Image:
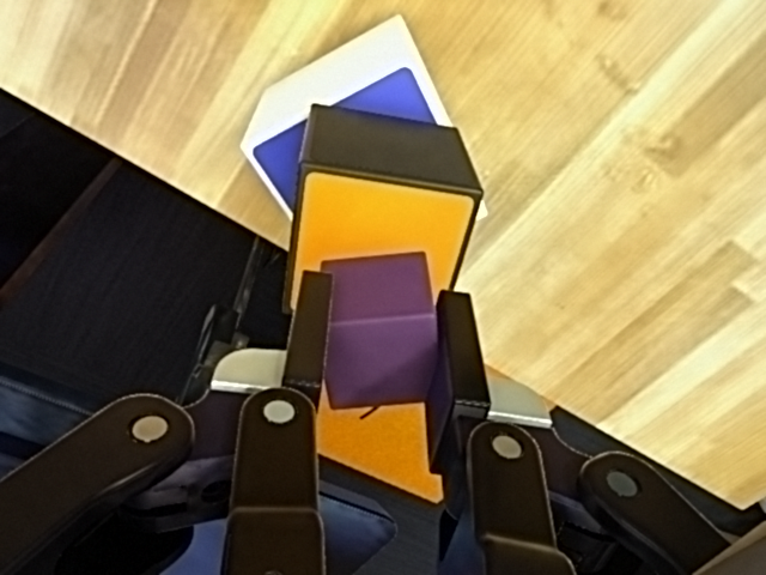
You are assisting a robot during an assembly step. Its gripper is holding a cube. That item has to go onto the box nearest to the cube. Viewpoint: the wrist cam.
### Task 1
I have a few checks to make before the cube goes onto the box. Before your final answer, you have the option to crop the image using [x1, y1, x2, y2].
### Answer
[120, 20, 590, 490]
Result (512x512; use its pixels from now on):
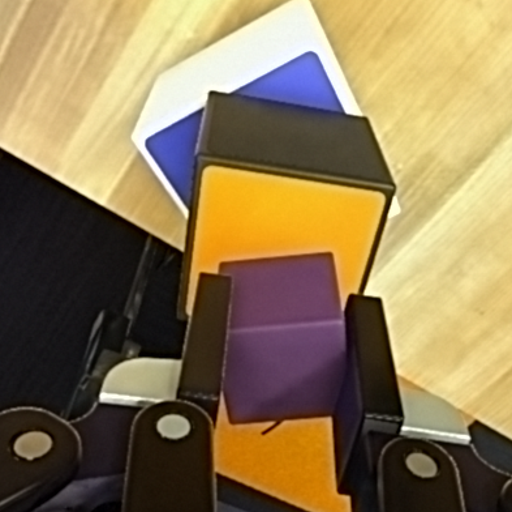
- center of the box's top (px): [280, 258]
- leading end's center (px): [281, 301]
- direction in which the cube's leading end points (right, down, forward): [-0.02, -0.57, 0.82]
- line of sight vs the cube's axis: 35.8 deg
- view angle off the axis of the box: 31.9 deg
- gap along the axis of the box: 35.6 mm
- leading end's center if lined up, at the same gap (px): [285, 337]
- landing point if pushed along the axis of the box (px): [277, 225]
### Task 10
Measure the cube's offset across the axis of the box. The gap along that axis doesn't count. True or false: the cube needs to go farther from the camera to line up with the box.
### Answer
True
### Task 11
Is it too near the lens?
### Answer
Yes
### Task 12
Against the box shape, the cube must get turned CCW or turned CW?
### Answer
CW
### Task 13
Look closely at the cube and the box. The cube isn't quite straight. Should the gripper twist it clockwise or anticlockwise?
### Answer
clockwise
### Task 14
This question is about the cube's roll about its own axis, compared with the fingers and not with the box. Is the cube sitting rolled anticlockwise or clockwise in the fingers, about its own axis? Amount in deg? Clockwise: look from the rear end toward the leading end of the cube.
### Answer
anticlockwise, 15.8 deg
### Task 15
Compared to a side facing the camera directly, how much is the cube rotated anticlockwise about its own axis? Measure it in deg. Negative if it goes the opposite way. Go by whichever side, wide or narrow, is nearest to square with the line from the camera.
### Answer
4.7
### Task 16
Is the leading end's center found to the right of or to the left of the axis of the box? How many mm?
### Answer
left, 0.4 mm
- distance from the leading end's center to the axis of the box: 10.6 mm
